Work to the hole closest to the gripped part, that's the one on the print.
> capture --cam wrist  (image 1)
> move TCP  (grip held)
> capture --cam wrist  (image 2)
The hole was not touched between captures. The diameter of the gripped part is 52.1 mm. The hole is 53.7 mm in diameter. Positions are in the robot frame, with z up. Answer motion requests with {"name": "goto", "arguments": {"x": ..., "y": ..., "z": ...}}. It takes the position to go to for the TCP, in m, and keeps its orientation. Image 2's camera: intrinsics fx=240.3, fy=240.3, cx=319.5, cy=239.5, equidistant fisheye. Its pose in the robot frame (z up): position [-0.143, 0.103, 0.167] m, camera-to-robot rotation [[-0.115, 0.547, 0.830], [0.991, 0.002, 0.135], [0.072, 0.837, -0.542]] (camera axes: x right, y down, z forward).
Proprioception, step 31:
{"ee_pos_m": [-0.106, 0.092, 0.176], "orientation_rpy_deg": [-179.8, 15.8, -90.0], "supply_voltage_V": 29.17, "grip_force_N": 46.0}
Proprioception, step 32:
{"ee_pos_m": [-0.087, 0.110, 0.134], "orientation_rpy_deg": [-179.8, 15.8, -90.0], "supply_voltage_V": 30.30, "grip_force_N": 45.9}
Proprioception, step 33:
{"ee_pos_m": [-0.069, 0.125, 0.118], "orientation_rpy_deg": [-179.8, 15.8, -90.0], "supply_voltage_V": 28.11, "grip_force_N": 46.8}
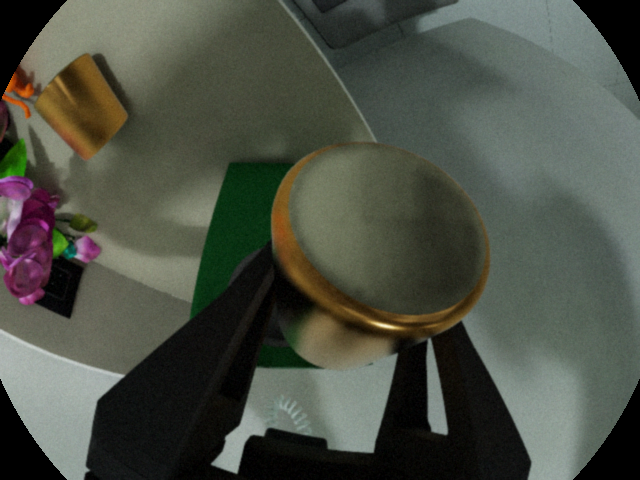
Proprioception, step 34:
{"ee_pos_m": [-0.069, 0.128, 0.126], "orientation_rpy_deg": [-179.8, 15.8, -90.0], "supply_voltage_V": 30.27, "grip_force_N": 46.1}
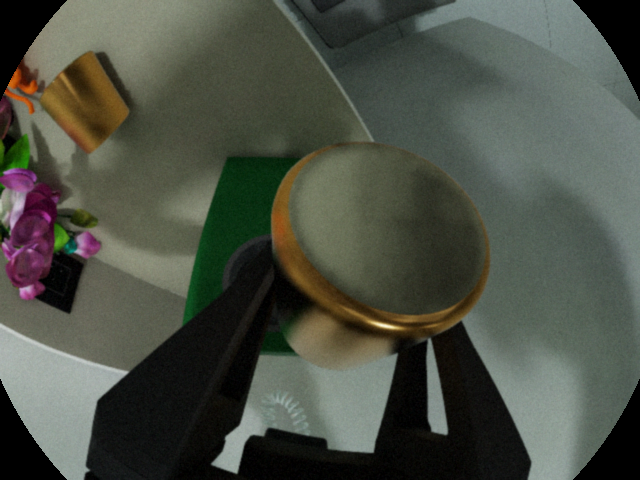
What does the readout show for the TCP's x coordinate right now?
-0.069
